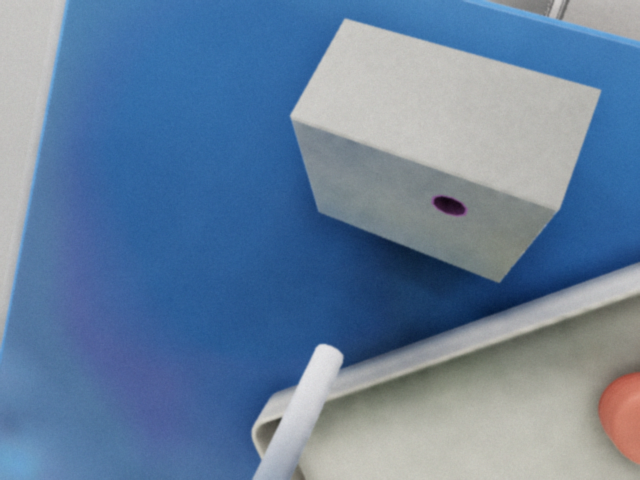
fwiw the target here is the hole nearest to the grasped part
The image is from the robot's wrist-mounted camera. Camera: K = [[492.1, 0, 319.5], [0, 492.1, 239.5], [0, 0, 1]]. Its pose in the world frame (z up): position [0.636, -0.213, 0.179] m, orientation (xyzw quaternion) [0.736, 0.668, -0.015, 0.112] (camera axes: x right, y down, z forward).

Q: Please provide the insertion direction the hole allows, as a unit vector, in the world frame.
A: [-0.77, 0.44, -0.46]

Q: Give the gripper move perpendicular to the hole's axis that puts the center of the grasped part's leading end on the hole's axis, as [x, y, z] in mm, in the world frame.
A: [7.7, 8.1, -5.0]

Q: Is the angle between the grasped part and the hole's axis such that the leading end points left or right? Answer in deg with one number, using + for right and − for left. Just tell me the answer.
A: -1

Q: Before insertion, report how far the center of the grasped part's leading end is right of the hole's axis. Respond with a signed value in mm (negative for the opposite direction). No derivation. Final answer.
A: -10.4

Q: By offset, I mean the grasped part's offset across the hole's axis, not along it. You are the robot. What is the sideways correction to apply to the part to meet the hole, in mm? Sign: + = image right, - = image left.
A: +10.4 mm

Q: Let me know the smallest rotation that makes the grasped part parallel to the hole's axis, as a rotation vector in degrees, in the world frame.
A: [6, 12, 0]

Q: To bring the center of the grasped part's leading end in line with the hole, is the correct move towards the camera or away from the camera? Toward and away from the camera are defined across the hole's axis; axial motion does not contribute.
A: away

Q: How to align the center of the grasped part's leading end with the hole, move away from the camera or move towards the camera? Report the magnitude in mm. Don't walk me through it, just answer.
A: away, 6.4 mm

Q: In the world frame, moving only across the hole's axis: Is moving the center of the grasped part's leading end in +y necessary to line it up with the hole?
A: yes

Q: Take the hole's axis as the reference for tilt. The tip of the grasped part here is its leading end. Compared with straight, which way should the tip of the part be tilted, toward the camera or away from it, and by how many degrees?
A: Toward the camera, 13°

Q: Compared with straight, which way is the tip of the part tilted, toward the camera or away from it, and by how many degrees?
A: Away from the camera, 13°

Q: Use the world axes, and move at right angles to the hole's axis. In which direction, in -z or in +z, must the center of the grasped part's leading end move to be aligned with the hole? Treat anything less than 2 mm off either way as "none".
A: -z
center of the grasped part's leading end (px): (331, 349)
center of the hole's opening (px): (449, 206)
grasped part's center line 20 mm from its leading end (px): (286, 447)
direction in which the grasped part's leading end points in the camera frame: [0.42, -0.77, 0.48]
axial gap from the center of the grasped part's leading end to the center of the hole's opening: 41.7 mm
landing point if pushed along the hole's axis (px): (411, 177)
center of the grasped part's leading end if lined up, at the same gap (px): (377, 374)
